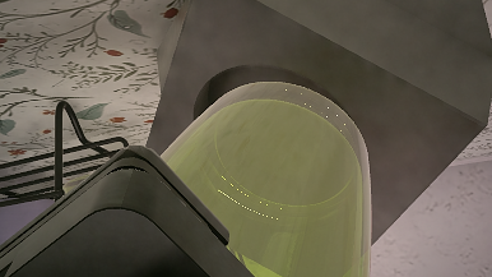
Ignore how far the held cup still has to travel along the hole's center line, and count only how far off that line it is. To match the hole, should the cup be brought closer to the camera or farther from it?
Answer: Farther
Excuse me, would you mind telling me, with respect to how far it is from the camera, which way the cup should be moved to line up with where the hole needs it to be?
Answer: Farther from the camera
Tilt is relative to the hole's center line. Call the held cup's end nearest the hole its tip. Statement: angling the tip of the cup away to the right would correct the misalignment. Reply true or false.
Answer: true
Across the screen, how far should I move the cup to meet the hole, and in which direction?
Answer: 5.2 mm to the left
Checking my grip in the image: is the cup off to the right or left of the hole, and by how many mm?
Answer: Right, 5.2 mm
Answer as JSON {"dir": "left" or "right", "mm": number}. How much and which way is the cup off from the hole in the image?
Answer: {"dir": "right", "mm": 5.2}
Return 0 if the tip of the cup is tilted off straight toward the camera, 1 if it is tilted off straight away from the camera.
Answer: 1
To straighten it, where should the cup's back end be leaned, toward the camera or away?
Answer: It should be leaned away from the camera.
